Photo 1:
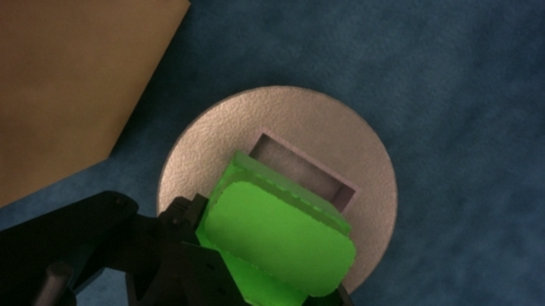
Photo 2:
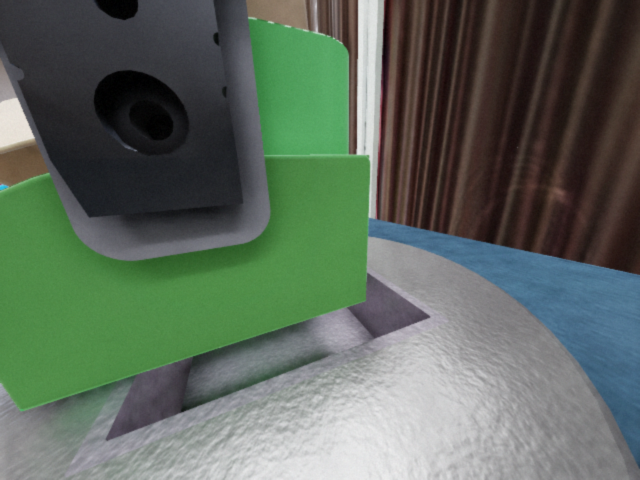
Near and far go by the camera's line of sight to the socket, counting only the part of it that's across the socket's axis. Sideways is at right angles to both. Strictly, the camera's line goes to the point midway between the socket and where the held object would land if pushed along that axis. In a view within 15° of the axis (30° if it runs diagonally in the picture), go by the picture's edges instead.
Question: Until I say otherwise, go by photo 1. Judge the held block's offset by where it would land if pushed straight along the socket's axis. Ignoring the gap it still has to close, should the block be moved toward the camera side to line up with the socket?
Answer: Yes
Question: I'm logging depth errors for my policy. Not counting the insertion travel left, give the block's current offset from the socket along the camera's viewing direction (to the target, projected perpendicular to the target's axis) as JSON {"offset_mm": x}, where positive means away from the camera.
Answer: {"offset_mm": 5.2}
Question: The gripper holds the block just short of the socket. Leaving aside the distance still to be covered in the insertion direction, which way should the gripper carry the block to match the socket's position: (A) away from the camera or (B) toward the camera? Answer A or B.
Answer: B
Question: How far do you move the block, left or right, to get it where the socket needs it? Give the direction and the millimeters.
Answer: 14.5 mm right
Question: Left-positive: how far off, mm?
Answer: 14.5 mm
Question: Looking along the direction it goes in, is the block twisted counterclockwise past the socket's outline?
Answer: Yes.
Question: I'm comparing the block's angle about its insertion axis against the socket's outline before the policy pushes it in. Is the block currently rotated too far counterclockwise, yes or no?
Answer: Yes.
